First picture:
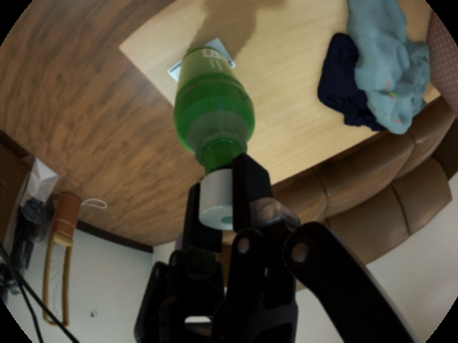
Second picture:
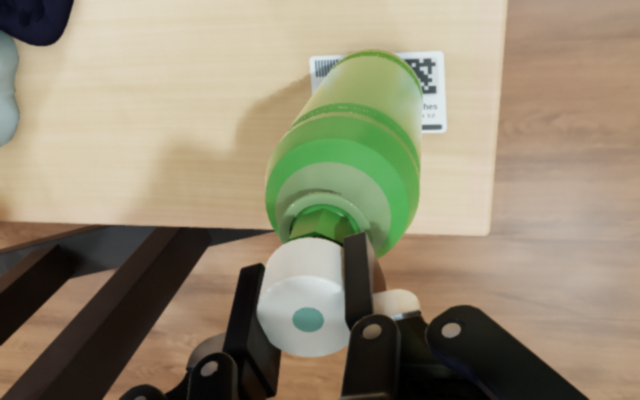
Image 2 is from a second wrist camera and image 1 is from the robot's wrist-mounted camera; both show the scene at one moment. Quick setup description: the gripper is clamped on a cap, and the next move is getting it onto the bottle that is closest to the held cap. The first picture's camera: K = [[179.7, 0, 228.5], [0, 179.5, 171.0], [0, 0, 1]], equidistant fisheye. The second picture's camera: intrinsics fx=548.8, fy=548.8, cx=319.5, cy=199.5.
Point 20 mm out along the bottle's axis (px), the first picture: [233, 207]
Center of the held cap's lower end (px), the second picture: [312, 276]
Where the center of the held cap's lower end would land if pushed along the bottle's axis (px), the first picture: [226, 176]
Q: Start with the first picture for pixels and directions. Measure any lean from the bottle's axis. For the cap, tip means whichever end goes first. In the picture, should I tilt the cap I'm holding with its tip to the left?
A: Yes
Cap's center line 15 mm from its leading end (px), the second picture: [309, 307]
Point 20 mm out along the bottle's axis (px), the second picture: [303, 301]
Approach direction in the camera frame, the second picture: [0.18, -0.43, 0.88]
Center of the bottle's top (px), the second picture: [315, 264]
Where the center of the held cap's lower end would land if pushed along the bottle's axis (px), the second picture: [315, 265]
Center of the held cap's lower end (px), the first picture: [228, 185]
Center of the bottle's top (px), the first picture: [226, 176]
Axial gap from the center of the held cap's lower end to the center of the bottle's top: 6 mm
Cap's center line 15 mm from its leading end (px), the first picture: [229, 210]
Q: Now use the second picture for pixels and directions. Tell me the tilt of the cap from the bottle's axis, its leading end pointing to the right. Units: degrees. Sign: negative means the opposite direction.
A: -8.0
